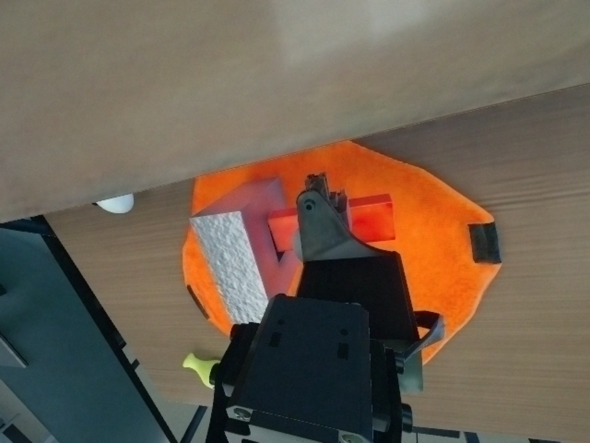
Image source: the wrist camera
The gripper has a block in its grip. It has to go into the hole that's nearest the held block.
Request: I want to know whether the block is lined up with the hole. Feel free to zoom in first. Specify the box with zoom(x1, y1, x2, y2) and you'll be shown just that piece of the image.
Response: zoom(210, 150, 400, 340)
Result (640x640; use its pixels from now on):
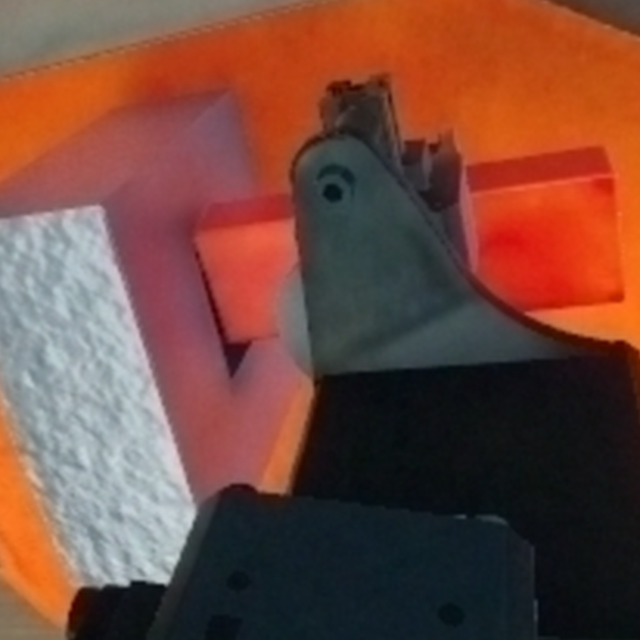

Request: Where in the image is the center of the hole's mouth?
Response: [225, 298]

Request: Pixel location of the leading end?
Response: [216, 273]

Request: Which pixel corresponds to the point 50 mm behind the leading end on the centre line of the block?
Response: [436, 246]

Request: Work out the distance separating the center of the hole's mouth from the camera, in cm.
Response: 20.2 cm

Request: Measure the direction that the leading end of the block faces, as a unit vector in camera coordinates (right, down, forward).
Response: [-0.95, 0.13, 0.27]

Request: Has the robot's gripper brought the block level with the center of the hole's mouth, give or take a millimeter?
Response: Yes

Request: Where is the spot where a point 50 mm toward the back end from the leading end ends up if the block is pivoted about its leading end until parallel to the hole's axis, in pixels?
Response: [435, 249]

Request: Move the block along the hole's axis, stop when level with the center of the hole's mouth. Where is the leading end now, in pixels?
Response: [213, 274]

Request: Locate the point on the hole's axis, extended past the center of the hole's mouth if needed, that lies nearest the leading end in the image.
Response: [228, 298]

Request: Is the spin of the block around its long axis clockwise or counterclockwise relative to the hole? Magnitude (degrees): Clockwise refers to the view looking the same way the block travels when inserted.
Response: Counterclockwise, 5.0 degrees

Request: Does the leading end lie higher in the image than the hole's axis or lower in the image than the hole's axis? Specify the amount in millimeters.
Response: Higher, 5.8 mm

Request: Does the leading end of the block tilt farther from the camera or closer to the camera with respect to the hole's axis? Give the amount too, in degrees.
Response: Closer, 1.3 degrees

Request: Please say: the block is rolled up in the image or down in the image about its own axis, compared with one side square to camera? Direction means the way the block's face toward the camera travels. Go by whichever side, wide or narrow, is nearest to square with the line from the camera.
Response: Down

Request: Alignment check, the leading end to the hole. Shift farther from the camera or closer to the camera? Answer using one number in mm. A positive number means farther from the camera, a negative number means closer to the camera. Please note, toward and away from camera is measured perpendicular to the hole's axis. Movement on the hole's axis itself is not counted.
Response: 5.7

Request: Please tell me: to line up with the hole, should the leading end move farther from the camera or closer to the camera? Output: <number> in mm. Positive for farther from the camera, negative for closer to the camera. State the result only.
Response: 5.7

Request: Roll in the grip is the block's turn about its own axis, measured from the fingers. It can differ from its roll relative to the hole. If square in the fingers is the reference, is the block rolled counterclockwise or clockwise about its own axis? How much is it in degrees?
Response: Clockwise, 0.4 degrees
